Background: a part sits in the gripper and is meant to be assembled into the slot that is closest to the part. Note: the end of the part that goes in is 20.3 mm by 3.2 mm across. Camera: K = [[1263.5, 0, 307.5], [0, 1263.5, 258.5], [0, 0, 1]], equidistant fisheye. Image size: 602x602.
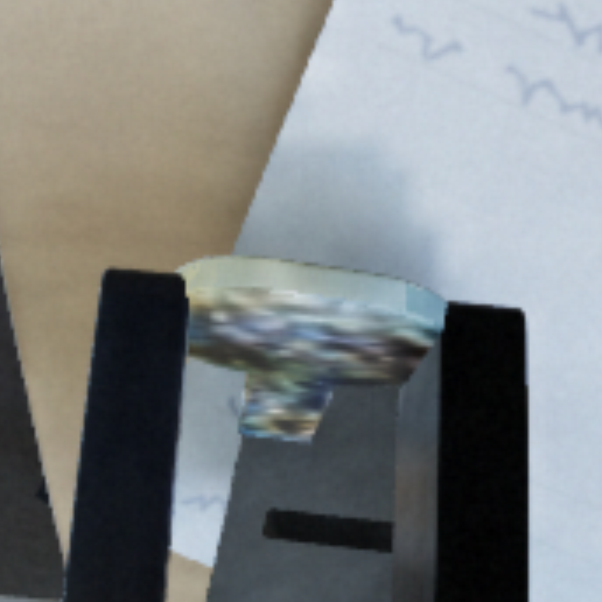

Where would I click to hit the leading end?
[275, 425]

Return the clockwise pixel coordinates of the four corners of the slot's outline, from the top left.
[267, 507], [425, 525], [420, 556], [261, 537]

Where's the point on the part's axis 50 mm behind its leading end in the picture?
[319, 297]

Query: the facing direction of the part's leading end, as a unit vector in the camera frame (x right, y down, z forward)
[-0.09, 0.33, 0.94]

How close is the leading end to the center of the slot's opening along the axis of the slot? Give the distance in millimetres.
27 mm

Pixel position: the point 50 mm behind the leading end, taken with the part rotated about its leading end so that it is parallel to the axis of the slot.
[189, 155]

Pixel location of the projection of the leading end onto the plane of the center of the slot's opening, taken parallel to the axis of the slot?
[304, 514]

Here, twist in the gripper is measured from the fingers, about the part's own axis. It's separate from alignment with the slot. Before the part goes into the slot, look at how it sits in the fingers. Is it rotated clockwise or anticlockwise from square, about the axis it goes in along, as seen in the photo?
It's rotated clockwise from square.

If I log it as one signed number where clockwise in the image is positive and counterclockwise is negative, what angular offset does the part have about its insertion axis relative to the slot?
-3°

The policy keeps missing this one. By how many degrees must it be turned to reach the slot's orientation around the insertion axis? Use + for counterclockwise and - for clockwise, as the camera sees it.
-3°

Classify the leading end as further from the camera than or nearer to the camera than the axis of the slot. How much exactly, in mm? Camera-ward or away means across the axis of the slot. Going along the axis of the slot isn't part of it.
Further, 4 mm

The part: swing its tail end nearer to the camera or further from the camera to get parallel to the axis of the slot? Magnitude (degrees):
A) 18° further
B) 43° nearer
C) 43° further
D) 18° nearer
A

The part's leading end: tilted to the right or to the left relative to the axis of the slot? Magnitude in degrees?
Left, 8°

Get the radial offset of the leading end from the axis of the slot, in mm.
6 mm
